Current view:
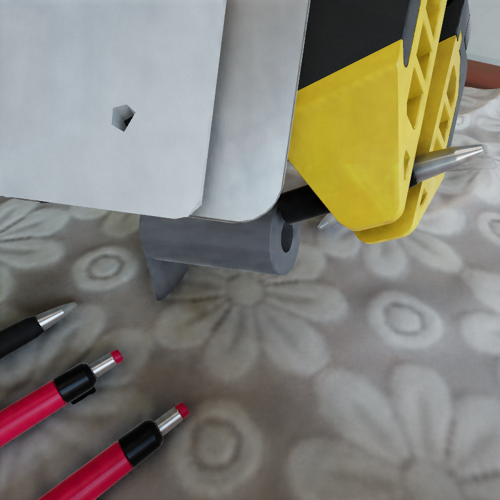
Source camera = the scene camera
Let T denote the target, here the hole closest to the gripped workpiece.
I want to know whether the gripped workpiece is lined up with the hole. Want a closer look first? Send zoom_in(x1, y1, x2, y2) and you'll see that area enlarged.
zoom_in(210, 140, 360, 290)
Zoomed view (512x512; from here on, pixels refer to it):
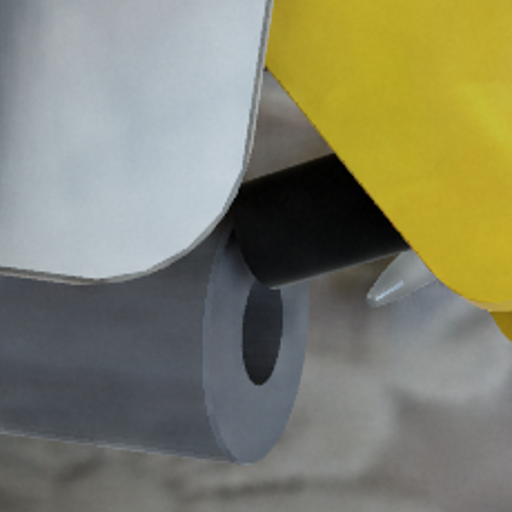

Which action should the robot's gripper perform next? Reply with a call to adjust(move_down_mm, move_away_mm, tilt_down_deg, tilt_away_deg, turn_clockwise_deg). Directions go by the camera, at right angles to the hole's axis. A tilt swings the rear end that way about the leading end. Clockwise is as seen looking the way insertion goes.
adjust(9.2, 7.9, 17, 6, 0)

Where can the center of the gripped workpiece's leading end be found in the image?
[261, 235]

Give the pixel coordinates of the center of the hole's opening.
[263, 328]

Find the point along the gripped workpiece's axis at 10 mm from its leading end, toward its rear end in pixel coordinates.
[356, 205]

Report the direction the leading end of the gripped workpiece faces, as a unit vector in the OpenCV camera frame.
[-0.81, 0.21, 0.54]

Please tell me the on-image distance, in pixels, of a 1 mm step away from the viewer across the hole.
3.5

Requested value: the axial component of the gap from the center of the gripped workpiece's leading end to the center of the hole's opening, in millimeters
2.2 mm

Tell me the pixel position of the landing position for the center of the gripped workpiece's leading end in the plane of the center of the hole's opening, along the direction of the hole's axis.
[240, 234]

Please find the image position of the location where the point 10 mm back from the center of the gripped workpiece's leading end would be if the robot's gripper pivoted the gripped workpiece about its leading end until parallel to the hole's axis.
[363, 239]
